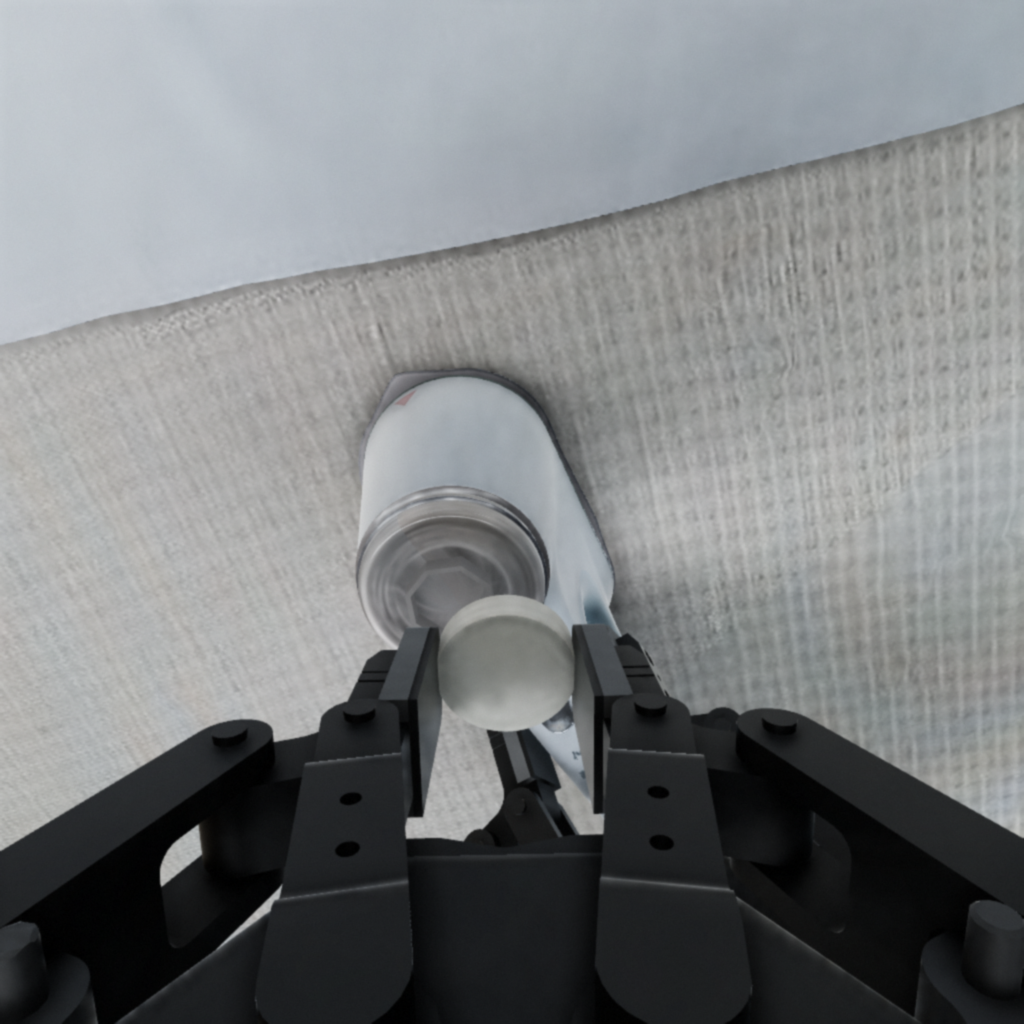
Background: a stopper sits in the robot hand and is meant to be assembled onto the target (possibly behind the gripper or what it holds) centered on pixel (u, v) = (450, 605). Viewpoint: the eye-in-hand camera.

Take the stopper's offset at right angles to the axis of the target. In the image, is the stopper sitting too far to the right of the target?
Yes

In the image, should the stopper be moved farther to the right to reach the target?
No

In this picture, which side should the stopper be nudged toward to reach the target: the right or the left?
It should be nudged toward the left.

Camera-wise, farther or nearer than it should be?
Nearer

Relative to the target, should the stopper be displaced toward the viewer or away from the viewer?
Away from the viewer

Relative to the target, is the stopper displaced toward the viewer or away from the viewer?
Toward the viewer
